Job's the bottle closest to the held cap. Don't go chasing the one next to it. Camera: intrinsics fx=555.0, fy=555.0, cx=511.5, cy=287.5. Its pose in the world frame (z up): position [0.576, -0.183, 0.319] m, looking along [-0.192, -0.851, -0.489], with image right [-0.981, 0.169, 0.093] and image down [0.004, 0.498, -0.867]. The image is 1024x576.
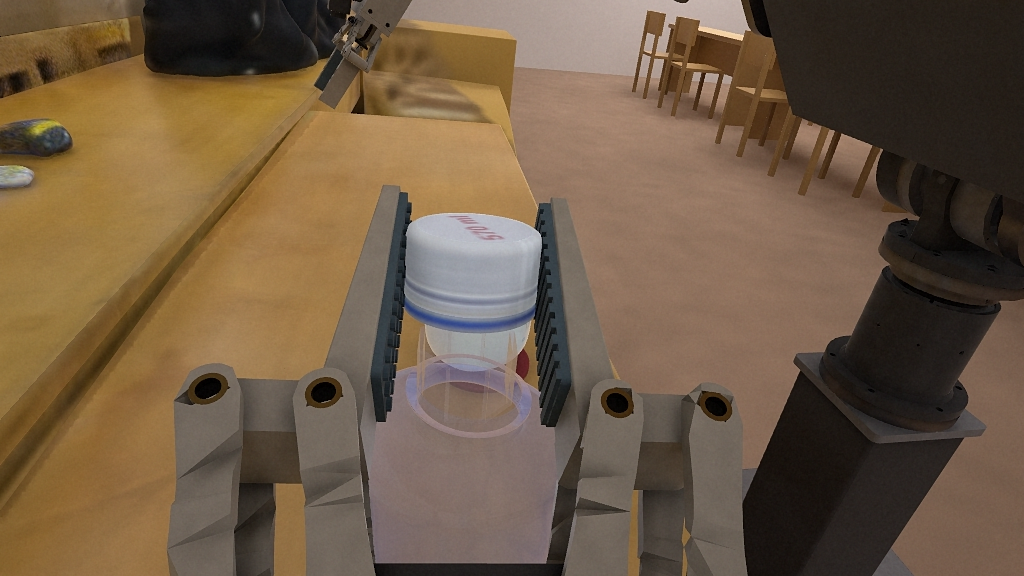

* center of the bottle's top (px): [467, 340]
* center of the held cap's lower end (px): [470, 306]
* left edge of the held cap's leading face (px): [403, 301]
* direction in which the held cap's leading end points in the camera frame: [-0.09, 0.94, 0.34]
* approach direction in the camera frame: [-0.09, 0.87, 0.49]
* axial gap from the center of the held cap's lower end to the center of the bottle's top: 12.2 mm
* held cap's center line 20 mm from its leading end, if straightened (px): [474, 234]
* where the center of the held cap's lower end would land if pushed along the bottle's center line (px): [467, 344]
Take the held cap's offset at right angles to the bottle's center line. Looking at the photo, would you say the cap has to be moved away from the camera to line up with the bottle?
Yes
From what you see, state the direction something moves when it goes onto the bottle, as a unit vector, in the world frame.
[0.00, 0.00, -1.00]
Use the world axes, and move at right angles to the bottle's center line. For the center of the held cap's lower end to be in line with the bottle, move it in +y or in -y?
-y
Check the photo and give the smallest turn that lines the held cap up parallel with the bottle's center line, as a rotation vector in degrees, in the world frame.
[-9, 1, 0]
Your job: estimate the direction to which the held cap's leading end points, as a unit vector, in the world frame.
[0.02, 0.16, -0.99]
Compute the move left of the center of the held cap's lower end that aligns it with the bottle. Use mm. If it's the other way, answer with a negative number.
0.1
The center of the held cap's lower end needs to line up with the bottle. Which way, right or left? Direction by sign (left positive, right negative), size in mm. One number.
0.1
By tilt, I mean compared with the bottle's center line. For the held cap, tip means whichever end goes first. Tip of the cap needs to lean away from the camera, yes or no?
Yes
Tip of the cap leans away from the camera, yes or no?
No
